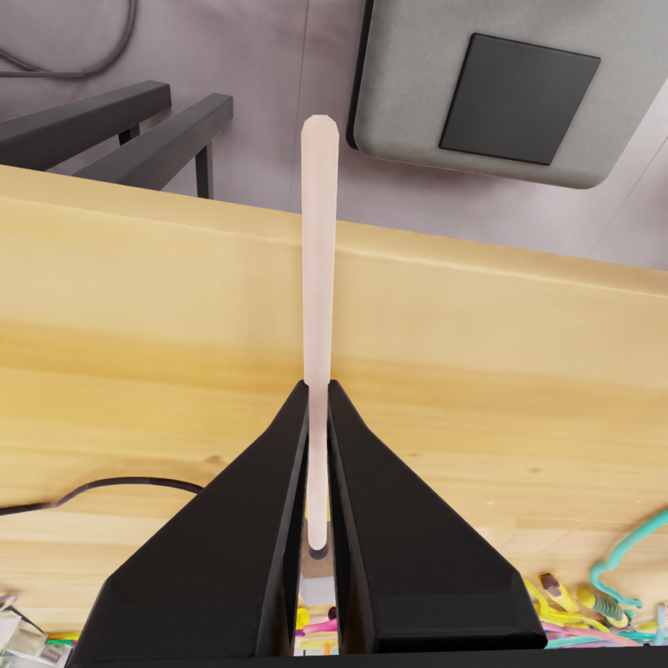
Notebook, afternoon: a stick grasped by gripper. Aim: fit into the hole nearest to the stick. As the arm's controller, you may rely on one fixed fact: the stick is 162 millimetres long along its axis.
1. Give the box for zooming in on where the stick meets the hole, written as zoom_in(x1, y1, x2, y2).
zoom_in(270, 490, 370, 590)
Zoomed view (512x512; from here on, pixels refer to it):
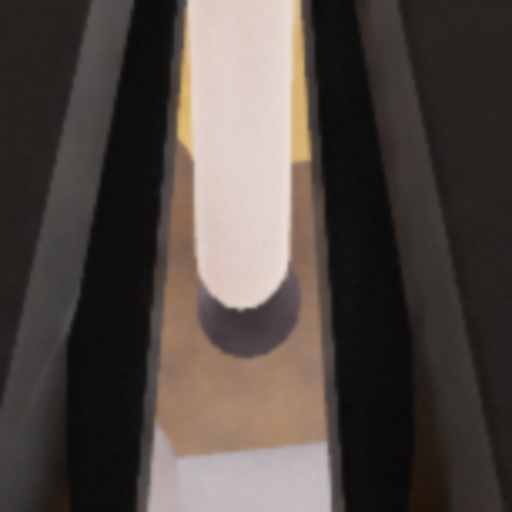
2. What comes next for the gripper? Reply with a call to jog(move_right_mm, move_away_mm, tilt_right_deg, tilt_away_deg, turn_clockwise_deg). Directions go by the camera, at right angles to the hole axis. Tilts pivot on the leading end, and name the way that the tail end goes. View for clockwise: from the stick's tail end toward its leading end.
jog(0.5, 2.4, -1, -7, 0)
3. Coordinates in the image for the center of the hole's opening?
x=248, y=300
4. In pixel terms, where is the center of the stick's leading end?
x=242, y=278
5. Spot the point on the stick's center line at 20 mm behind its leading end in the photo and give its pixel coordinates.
x=243, y=147
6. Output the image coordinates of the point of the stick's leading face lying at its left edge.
x=205, y=280
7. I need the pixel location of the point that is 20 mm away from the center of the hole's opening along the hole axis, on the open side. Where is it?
x=247, y=206
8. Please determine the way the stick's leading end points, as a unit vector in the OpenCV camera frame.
[-0.03, 0.84, 0.54]
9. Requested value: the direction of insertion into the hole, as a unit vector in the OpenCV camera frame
[-0.02, 0.77, 0.64]
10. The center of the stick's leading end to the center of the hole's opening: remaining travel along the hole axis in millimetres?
11.5 mm
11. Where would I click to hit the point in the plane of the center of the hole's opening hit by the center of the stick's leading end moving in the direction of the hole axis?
x=243, y=330
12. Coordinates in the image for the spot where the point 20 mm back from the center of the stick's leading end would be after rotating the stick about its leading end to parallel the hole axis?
x=241, y=176
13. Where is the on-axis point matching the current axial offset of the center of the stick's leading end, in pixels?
x=248, y=248
